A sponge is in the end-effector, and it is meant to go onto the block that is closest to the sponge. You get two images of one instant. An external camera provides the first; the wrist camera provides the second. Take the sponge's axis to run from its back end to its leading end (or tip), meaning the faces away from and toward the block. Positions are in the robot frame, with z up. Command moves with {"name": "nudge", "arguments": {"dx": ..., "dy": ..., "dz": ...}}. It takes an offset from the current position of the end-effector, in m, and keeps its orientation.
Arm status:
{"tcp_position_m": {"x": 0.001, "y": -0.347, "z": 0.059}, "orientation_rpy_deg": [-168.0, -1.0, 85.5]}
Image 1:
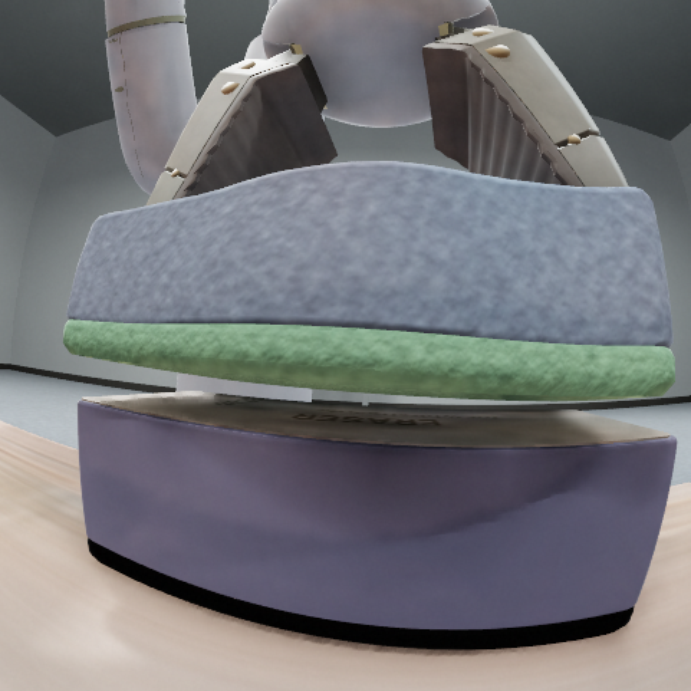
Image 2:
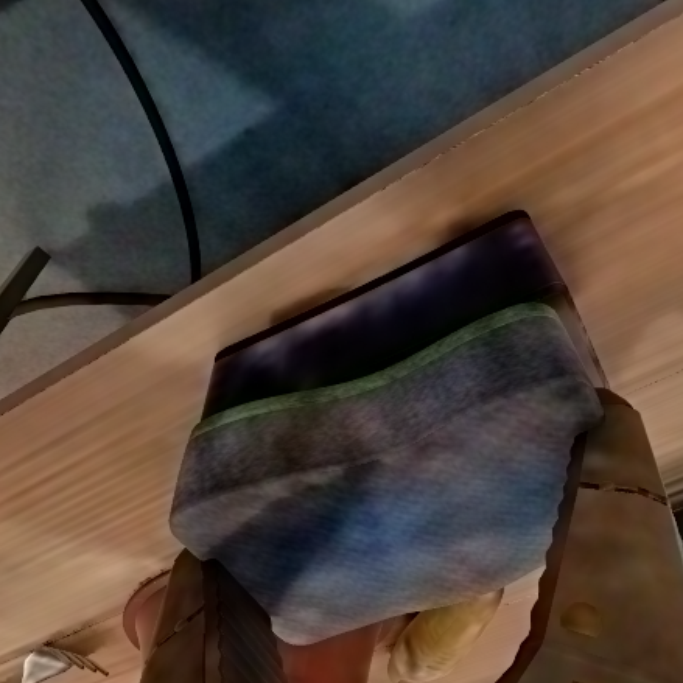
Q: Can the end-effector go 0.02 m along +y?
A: {"name": "nudge", "arguments": {"dx": 0.000, "dy": 0.020, "dz": 0.000}}
